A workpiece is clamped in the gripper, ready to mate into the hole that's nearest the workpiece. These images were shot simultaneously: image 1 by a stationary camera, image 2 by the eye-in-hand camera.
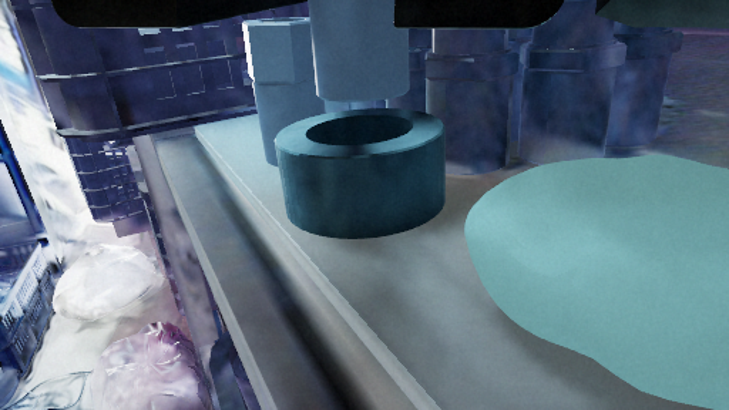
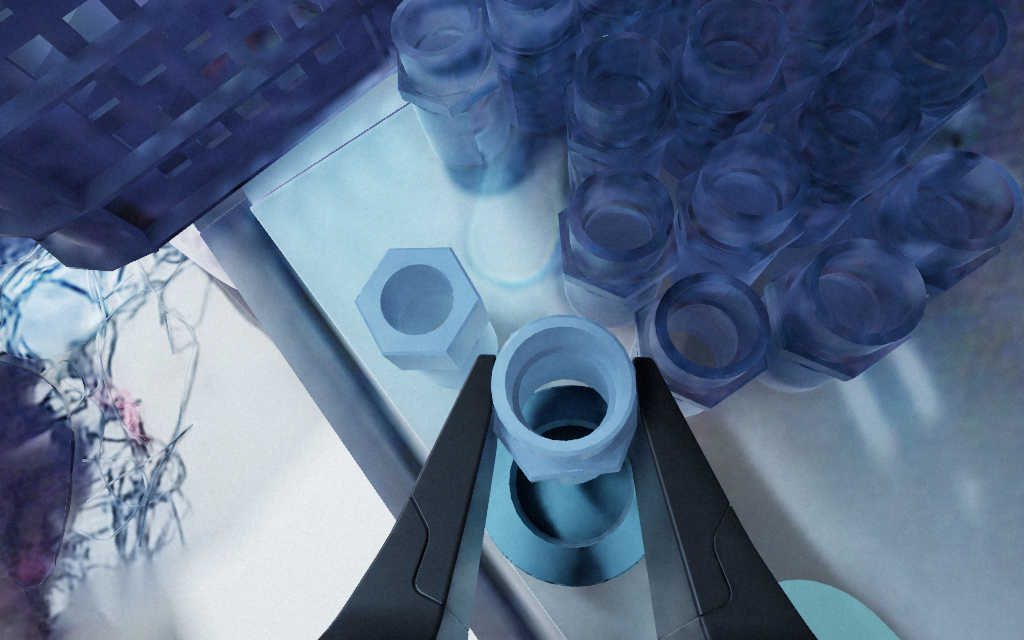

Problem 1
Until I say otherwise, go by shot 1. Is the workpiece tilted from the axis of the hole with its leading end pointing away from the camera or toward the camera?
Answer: Toward
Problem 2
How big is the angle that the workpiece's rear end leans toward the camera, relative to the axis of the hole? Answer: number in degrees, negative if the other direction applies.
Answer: -2.1
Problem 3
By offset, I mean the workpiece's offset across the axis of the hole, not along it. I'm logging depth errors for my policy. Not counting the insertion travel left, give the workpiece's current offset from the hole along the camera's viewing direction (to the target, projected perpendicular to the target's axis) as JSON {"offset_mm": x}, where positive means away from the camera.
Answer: {"offset_mm": 14.4}
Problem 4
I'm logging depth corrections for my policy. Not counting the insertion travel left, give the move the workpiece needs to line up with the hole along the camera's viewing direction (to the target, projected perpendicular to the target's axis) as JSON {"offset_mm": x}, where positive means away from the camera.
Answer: {"offset_mm": -14.4}
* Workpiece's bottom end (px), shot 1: (363, 93)
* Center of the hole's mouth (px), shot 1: (359, 128)
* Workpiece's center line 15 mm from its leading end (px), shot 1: (360, 46)
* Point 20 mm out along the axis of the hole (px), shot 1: (353, 63)
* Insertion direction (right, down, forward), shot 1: [0.08, 0.90, 0.42]
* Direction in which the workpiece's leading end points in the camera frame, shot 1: [0.06, 0.92, 0.39]
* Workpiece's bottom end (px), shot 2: (566, 425)
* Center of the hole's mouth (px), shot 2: (570, 481)
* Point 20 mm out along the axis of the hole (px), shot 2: (569, 481)
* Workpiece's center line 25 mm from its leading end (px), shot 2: (564, 409)
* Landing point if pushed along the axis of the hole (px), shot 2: (566, 427)
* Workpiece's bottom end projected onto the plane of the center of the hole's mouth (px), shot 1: (365, 116)
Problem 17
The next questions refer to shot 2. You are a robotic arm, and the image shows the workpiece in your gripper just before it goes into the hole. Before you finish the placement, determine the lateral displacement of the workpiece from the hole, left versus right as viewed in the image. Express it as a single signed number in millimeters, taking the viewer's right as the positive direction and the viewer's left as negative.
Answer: -0.8 mm
